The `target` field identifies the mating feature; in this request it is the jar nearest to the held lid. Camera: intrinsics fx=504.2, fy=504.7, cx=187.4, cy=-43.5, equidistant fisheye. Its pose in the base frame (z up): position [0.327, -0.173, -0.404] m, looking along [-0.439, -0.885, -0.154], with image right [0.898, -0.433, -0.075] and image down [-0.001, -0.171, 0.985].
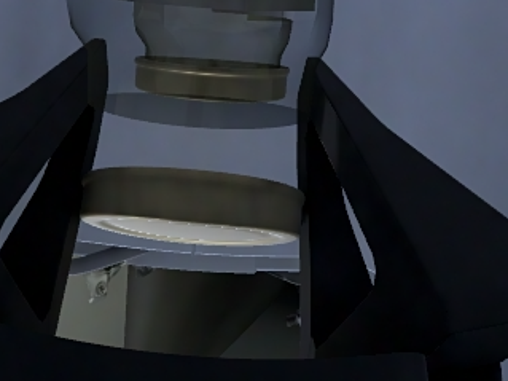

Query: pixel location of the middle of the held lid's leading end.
(193, 193)

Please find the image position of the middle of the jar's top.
(198, 108)

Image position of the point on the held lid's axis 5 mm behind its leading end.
(191, 215)

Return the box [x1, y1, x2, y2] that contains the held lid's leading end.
[83, 165, 305, 210]

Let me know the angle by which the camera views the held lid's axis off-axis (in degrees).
79.5°

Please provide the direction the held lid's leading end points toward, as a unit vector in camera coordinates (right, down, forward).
[0.09, -0.79, 0.60]

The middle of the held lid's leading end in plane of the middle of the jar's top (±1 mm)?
no

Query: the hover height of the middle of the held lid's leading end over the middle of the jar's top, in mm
21.2 mm

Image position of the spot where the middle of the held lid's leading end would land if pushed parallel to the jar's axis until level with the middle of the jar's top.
(200, 98)

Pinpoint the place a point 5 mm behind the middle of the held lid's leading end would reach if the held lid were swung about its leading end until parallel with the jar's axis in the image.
(191, 213)

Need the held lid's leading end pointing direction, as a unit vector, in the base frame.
[-0.18, -0.44, -0.88]

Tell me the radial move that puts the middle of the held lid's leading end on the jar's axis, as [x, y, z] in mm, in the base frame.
[5.3, 12.9, 0.0]

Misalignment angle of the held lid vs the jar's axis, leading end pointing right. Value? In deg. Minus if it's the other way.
0.8

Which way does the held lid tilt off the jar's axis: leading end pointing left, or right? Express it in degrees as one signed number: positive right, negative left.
0.8

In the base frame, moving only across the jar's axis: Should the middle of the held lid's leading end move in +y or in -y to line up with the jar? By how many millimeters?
+y, 12.9 mm

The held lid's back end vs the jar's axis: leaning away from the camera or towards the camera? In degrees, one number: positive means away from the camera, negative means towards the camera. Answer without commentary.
-28.3

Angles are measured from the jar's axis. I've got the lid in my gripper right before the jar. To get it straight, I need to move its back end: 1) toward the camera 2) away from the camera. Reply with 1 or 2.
2

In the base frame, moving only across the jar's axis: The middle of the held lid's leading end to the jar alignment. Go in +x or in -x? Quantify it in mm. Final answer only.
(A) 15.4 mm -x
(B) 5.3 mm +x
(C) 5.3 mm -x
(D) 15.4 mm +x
B

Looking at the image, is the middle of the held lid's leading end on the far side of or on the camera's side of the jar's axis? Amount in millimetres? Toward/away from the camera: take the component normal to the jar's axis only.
far side, 14.0 mm

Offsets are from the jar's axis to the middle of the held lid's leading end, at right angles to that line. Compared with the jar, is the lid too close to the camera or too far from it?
Too far
